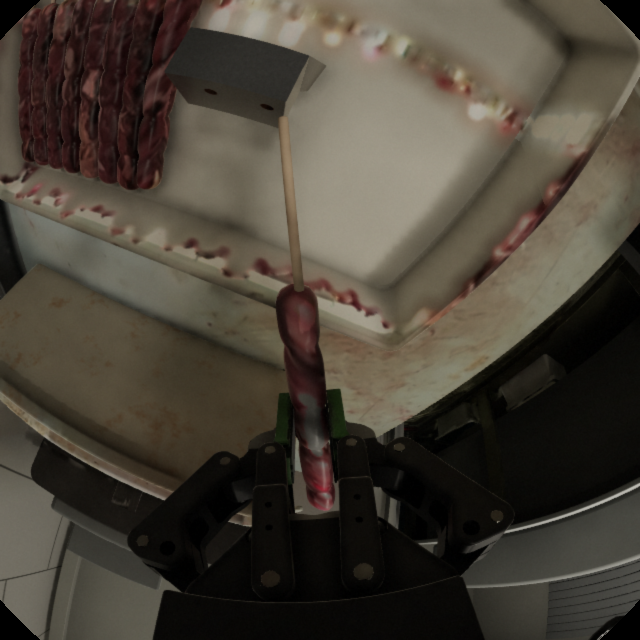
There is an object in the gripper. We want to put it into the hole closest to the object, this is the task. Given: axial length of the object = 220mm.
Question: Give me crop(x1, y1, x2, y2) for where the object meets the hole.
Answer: crop(240, 80, 340, 180)
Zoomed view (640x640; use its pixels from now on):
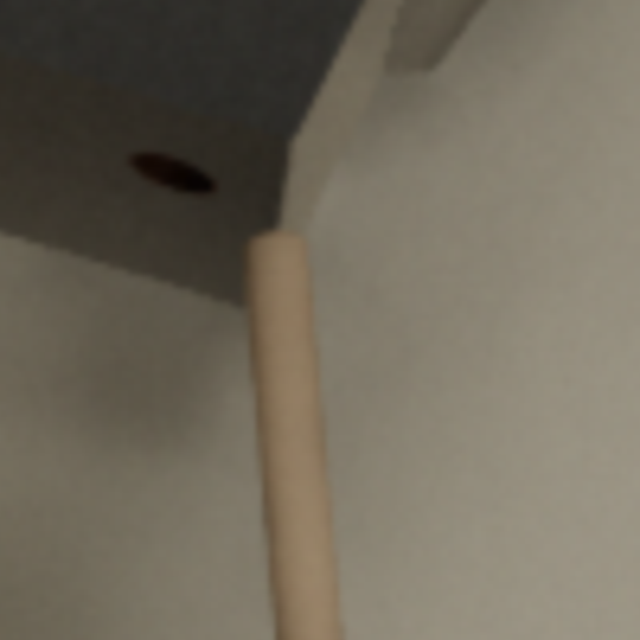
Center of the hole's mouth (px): [173, 174]
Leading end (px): [274, 239]
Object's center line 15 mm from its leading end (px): [292, 456]
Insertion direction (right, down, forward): [0.36, -0.89, -0.27]
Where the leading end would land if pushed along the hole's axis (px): [289, 207]
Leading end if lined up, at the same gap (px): [157, 206]
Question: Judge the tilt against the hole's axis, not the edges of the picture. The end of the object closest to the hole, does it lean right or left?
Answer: It leans left.
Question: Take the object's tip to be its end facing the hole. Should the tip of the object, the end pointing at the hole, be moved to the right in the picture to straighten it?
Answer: Yes
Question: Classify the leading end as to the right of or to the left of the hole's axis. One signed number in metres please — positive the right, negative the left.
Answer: 0.0077
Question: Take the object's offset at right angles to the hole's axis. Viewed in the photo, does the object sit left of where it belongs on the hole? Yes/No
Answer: No
